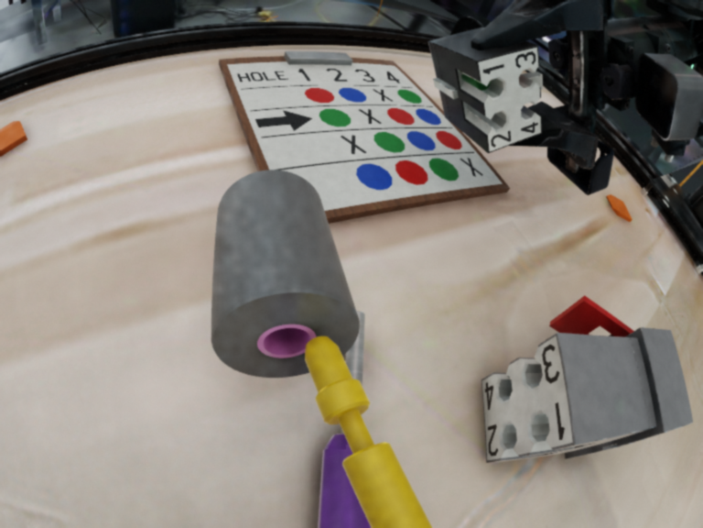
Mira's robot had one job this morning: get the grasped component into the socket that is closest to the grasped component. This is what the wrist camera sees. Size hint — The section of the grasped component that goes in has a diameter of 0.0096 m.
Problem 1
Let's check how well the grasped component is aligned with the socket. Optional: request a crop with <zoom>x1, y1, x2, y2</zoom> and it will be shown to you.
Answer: <zoom>190, 238, 480, 528</zoom>
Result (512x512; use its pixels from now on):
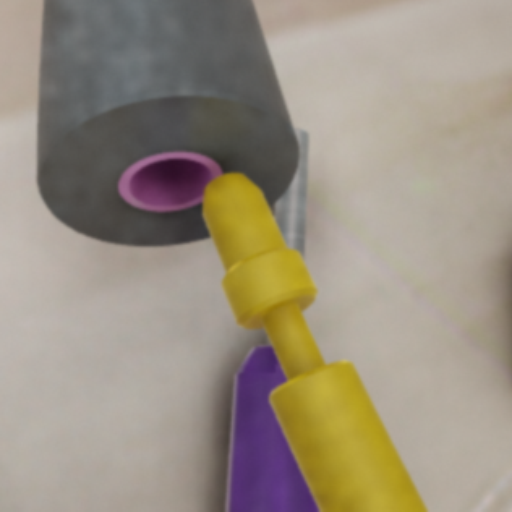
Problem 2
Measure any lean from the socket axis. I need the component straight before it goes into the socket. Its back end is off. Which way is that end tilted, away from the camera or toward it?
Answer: Away from the camera.
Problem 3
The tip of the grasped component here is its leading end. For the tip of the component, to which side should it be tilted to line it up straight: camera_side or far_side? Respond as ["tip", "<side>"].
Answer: ["tip", "far_side"]
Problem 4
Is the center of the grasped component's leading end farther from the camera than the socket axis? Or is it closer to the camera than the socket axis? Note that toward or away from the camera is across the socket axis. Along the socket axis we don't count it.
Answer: closer
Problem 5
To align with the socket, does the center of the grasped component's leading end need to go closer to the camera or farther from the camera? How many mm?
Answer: 2.0 mm farther
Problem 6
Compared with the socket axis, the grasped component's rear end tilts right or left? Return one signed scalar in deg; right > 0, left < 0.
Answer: 9
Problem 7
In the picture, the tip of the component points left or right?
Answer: left
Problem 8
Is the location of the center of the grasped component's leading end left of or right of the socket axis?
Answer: right
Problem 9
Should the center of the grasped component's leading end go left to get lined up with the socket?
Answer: yes
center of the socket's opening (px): (171, 183)
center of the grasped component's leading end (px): (224, 183)
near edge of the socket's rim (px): (165, 159)
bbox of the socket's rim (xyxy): [128, 158, 212, 206]
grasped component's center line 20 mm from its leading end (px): (288, 332)
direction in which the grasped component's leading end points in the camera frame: [-0.39, -0.70, 0.60]
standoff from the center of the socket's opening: 2.7 mm
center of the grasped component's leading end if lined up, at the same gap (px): (173, 201)
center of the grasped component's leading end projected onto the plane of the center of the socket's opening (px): (220, 166)
